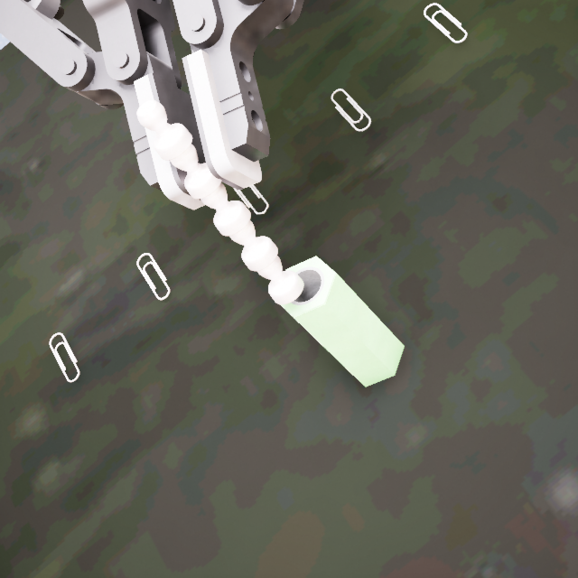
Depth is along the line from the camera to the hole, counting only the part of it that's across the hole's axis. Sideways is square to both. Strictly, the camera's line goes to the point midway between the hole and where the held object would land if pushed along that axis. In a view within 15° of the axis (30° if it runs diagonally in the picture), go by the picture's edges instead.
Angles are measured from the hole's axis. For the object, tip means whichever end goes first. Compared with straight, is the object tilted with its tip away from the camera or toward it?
It's tilted with its tip toward the camera.

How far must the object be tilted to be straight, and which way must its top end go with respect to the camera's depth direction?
11 degrees, top end toward the camera

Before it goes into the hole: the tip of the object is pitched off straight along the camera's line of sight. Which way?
Toward the lens

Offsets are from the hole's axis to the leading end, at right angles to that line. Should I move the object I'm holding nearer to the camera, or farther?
I should move it farther.

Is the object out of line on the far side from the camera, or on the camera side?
On the camera side, 3.5 mm.

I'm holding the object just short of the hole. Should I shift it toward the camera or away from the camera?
I should shift it away from the camera.

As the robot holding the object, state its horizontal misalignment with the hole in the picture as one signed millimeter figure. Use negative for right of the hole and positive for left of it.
+4.8 mm

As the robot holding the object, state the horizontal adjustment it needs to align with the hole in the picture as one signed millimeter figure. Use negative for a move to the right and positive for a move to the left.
-4.8 mm

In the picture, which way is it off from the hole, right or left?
left
